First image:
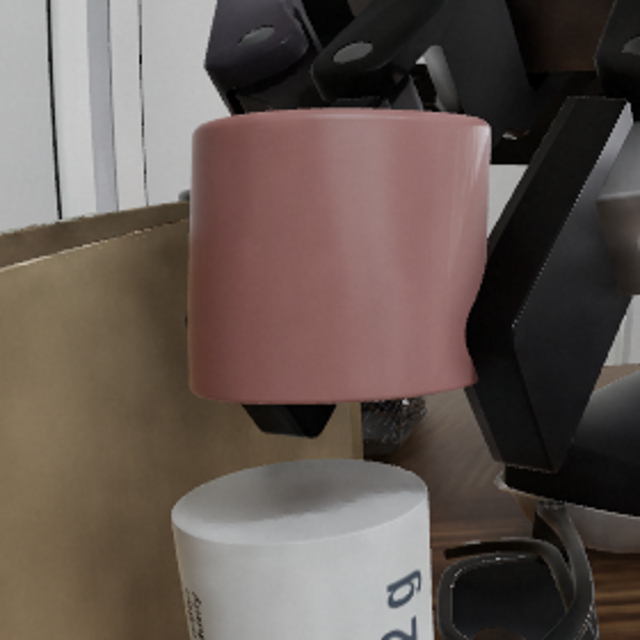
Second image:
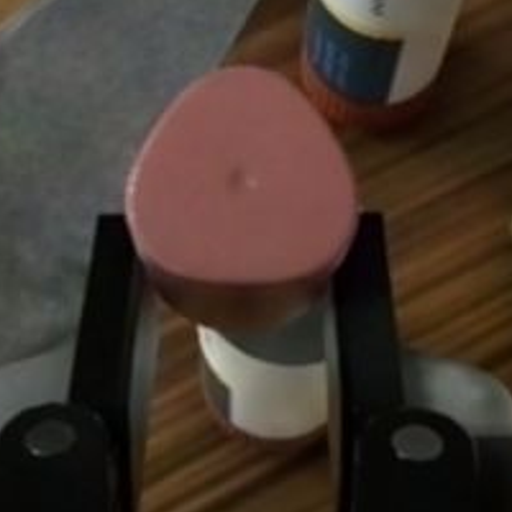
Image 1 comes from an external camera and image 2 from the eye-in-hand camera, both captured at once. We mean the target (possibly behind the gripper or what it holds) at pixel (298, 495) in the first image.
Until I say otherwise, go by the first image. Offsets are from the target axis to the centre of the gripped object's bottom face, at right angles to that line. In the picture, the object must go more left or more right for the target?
More left
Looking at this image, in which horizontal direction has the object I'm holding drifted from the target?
To the right.
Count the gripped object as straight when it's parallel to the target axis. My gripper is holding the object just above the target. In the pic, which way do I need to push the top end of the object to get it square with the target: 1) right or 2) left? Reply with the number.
2
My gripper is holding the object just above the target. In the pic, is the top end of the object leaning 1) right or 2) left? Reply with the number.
1
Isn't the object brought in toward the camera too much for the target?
Yes
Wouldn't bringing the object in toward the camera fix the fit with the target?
No
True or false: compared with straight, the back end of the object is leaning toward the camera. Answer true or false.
false
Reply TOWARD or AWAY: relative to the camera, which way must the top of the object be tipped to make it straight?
TOWARD
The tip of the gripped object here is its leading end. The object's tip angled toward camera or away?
toward
